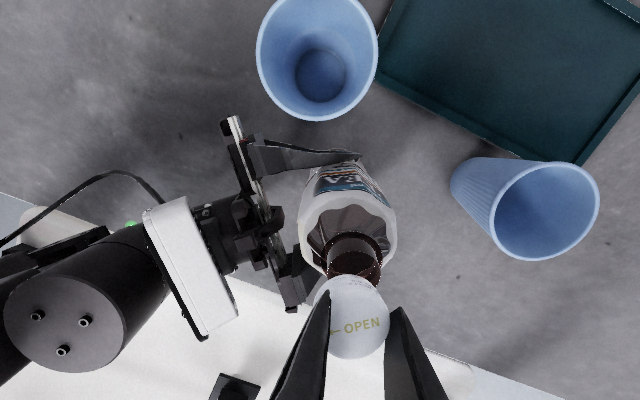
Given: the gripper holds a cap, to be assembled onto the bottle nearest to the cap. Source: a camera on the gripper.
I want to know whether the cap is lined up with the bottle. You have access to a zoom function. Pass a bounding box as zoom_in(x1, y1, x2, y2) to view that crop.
zoom_in(290, 230, 420, 360)
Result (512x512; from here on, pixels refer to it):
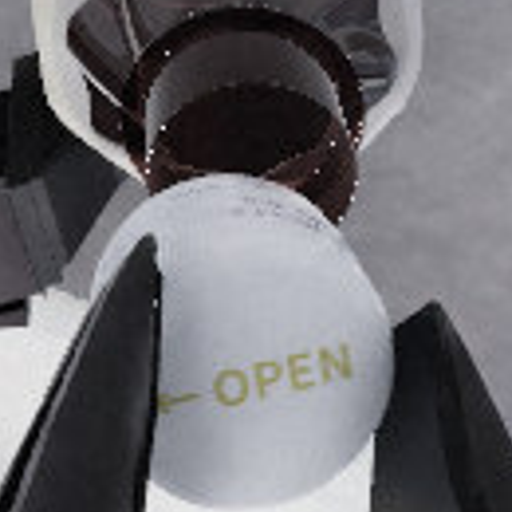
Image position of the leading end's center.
(222, 300)
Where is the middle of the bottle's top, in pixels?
(251, 177)
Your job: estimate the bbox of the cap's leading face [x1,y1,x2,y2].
[89, 173, 352, 424]
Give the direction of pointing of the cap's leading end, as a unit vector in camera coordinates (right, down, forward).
[-0.09, -0.12, 0.99]
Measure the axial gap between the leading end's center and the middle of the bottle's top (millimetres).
7.0
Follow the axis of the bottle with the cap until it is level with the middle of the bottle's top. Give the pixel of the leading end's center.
(218, 261)
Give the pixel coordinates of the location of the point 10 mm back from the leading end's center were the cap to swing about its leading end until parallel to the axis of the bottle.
(229, 366)
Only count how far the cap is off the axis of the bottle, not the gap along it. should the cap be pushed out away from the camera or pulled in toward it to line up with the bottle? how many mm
pulled in toward the camera, 10.8 mm
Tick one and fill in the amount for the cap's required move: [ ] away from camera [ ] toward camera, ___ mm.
Toward camera, 10.8 mm
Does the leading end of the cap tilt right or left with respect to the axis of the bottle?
Left
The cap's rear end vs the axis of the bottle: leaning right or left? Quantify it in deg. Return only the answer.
7.8° right
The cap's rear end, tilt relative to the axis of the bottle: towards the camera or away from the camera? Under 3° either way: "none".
Towards
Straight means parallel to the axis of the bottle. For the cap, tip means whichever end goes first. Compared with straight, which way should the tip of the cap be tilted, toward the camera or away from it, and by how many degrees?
Toward the camera, 9.6°
